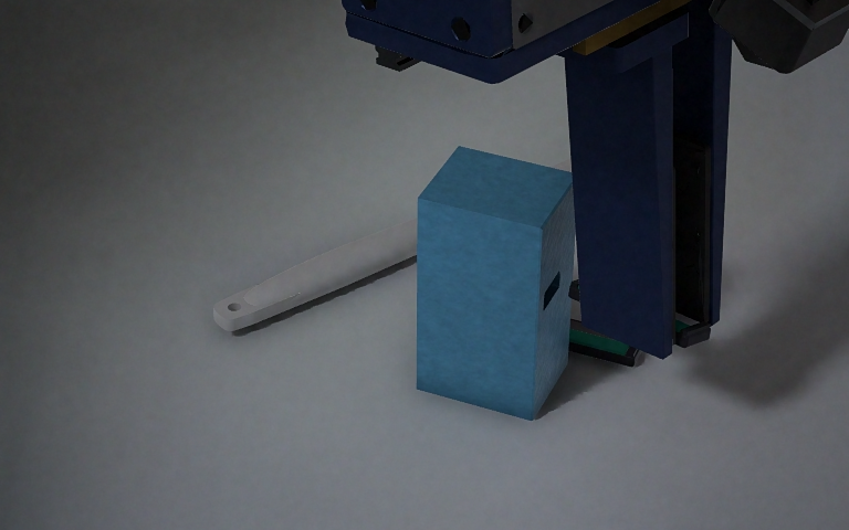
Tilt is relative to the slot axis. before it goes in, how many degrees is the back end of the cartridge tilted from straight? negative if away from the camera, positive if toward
+19°

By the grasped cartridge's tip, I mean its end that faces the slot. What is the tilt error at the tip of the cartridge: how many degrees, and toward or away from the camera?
19° away from the camera

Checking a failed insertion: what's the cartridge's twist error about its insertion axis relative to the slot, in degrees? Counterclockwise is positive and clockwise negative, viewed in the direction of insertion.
-16°

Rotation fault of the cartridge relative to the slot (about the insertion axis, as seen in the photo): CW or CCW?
CW

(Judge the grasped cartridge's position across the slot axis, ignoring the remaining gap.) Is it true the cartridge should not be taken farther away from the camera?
Yes

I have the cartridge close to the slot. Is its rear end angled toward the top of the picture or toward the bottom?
Bottom

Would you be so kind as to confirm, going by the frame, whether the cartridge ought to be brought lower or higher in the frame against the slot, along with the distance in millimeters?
Lower, 3 mm

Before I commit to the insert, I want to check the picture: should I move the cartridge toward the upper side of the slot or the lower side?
Move it toward the lower side in the picture.
